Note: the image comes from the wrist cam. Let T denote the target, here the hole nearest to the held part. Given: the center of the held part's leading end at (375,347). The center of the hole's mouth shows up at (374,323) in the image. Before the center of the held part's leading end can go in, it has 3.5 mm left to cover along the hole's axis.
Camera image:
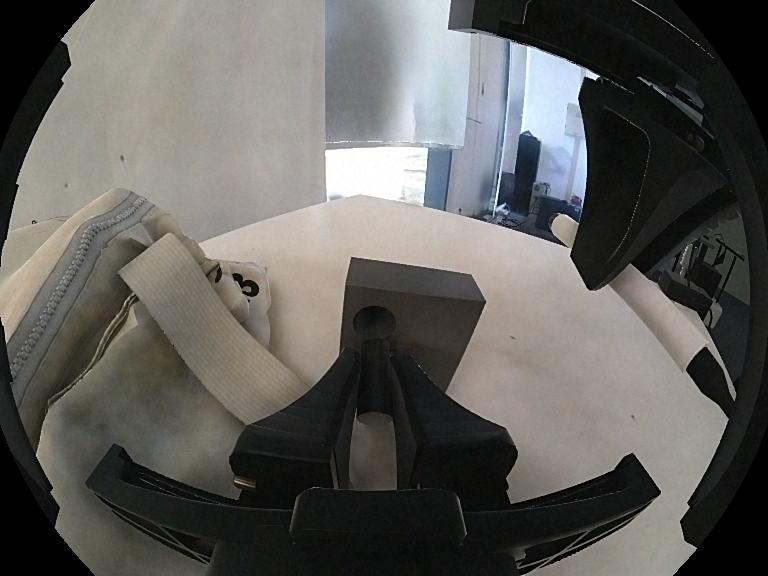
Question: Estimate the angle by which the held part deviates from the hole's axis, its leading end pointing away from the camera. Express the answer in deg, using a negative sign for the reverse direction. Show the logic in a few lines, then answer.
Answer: Leading end at (375,347)
30 mm back along its center line: (374,407)
If it were straight, that would be at (375,401)
The difference has a component of 6.6 px away from the camera
At about 1.46 px/mm, that's 6.6 / 1.46 = 4.5 mm
Its back end leans asin(4.5 / 30) = 9° that way, so its leading end points towards the camera
Answer: -9

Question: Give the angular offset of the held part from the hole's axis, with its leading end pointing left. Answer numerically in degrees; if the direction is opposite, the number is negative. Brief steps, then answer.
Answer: Leading end at (375,347)
30 mm back along its center line: (374,407)
If it were straight, that would be at (375,401)
The difference has a component of 0.0 px left
At about 2.6 px/mm, that's 0.0 / 2.6 = 0.0 mm
Its back end leans asin(0.0 / 30) = 0° that way
Answer: 0

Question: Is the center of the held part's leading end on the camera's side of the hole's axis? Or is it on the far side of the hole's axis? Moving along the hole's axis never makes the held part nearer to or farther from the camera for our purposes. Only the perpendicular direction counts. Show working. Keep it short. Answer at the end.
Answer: Leading end at (375,347), hole at (374,323)
Gap along the axis ≈ 3.5 mm
Pushed straight in, it lands at (376,342)
Its miss has a component of 19.0 px away from the camera
Scale that way ≈ 1.68 px/mm
Offset = 19.0 / 1.68 = 11.3 mm
Answer: far side

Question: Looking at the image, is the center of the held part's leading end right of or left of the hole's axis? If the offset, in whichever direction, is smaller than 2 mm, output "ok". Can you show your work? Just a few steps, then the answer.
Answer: Leading end at (375,347), hole at (374,323)
Gap along the axis ≈ 3.5 mm
Pushed straight in, it lands at (376,342)
Its miss has a component of 2.0 px right
Scale that way ≈ 2.21 px/mm
Offset = 2.0 / 2.21 = 0.9 mm
Answer: ok

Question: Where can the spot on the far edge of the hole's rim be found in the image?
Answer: (374,340)

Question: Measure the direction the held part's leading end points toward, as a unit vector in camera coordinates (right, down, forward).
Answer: [0.00, -0.64, 0.77]

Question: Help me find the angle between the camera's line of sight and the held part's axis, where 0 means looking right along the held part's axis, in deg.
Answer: 52°

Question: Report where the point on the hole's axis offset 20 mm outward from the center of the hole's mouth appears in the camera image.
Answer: (373,355)
